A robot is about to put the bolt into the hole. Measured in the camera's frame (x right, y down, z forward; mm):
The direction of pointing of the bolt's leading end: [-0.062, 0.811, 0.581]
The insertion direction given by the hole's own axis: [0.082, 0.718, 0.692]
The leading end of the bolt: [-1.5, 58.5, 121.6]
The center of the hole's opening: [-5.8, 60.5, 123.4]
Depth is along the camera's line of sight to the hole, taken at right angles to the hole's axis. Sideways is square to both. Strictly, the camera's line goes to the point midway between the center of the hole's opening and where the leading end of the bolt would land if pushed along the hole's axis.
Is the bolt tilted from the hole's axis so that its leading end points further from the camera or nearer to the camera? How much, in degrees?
Nearer, 6°
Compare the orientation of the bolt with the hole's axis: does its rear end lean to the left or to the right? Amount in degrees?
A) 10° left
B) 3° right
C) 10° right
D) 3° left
C
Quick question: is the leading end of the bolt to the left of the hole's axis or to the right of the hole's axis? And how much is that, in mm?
Right, 4.4 mm
